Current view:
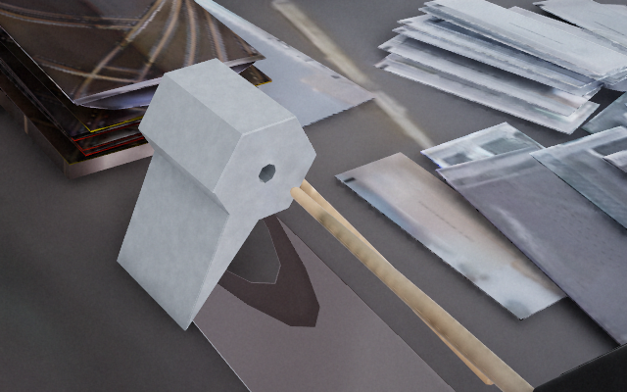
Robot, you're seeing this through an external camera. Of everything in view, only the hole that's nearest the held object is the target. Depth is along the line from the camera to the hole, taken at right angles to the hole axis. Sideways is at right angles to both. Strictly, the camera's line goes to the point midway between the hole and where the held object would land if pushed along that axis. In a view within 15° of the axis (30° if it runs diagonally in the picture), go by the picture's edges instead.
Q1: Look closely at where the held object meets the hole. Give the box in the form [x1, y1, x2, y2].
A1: [210, 100, 360, 250]
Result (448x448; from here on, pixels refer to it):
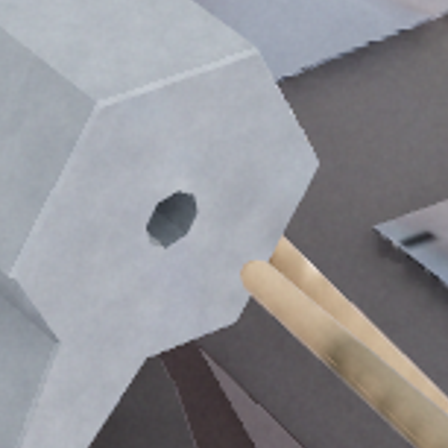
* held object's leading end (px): (249, 269)
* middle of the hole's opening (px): (172, 219)
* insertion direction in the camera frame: [-0.62, -0.49, 0.61]
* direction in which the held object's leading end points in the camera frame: [-0.58, -0.50, 0.64]
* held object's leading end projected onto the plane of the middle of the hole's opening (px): (146, 187)
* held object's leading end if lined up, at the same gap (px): (274, 301)

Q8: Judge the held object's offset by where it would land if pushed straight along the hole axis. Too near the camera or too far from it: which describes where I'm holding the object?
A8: Too near the camera.

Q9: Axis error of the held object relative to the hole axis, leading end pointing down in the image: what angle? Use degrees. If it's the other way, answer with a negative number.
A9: -2

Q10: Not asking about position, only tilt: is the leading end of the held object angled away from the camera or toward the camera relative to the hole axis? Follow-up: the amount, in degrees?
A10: away, 3 degrees
